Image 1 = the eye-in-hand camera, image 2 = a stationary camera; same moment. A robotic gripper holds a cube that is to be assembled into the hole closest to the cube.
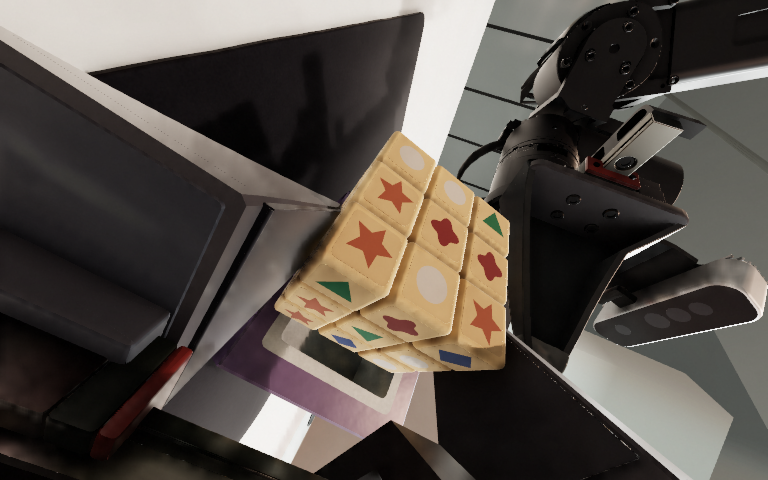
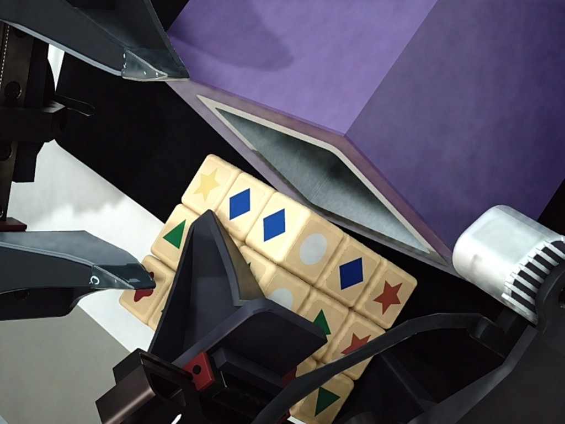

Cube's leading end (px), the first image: [361, 285]
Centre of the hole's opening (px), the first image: [365, 311]
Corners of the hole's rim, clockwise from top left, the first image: [348, 231], [423, 293], [384, 401], [278, 338]
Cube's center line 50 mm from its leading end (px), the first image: [428, 242]
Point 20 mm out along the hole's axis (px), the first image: [389, 309]
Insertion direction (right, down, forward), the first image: [-0.58, 0.27, 0.77]
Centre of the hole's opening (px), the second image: [321, 180]
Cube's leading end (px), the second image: [314, 214]
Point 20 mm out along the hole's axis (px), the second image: [286, 231]
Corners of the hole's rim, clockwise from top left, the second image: [211, 105], [334, 152], [432, 255], [311, 203]
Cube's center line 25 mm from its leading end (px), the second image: [274, 280]
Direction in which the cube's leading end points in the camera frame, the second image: [0.52, -0.85, 0.01]
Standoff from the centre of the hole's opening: 0.008 m
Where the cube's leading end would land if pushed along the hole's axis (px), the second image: [328, 194]
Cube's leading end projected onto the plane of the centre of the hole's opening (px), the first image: [353, 287]
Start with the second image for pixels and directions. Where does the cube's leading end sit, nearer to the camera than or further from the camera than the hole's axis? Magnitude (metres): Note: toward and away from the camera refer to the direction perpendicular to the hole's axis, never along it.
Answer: Further, 0.013 m
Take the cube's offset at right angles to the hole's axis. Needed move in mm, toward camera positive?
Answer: 13 mm
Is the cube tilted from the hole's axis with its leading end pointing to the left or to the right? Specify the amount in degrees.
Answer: Left, 3°
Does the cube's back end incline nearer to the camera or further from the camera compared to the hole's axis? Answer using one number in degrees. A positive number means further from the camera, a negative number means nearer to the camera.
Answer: 9
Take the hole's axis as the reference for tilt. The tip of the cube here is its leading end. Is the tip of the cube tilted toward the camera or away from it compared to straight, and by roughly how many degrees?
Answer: Toward the camera, 9°
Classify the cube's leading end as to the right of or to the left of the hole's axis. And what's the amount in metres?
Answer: Right, 0.004 m
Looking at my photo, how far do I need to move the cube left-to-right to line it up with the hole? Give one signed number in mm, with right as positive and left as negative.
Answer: -4 mm
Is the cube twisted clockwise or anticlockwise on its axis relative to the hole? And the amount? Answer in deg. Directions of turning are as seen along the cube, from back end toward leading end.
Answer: Anticlockwise, 2°
